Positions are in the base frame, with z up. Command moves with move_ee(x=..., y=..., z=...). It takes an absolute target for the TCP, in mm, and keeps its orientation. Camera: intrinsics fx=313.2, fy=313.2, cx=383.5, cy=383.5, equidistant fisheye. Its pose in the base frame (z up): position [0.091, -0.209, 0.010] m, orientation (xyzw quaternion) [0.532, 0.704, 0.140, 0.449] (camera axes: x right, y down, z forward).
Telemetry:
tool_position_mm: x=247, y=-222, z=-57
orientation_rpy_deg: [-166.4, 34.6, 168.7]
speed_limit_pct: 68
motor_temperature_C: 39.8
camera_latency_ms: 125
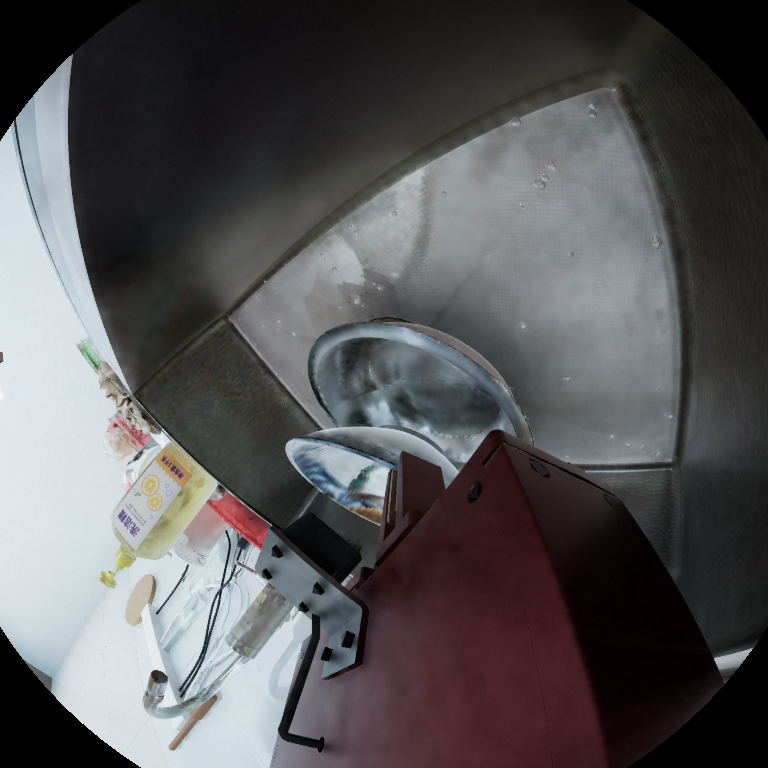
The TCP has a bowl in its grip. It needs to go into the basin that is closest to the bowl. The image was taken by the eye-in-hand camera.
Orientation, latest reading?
[-166.4, 34.6, 168.7]
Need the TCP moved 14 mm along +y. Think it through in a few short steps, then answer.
Now at x=247, y=-222, z=-57
Move by x=0, y=14, z=0
x: 247 + 0 = 247
y: -222 + 14 = -208
z: -57 + 0 = -57
So: move_ee(x=247, y=-208, z=-57)
